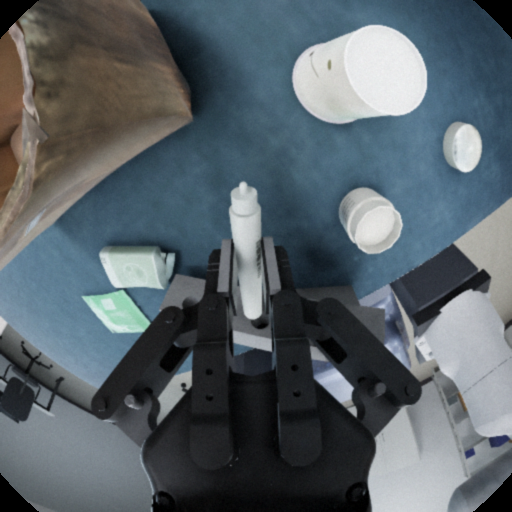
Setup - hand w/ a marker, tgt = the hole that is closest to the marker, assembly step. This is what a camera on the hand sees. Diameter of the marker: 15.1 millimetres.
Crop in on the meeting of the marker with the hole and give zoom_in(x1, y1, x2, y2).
zoom_in(210, 250, 310, 350)
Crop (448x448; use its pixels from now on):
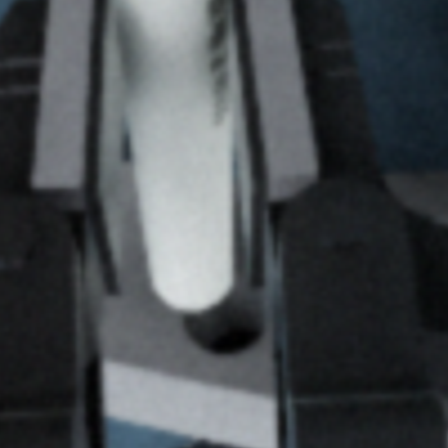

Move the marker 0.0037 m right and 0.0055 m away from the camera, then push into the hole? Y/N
No. That move goes the wrong way. Tilt the marker's back end 7 degrees left, pivoting on its leading end. Move the marker 0.0037 m right and 0.0055 m towards the camera. Then slide it straight in.
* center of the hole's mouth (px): (225, 313)
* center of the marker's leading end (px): (192, 275)
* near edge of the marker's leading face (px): (204, 310)
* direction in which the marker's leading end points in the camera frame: [0.03, 0.65, 0.76]
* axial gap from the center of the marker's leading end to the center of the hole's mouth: 0.0097 m
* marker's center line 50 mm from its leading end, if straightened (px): (144, 138)
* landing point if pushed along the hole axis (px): (199, 294)
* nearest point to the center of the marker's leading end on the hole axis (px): (219, 294)
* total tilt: 7 degrees
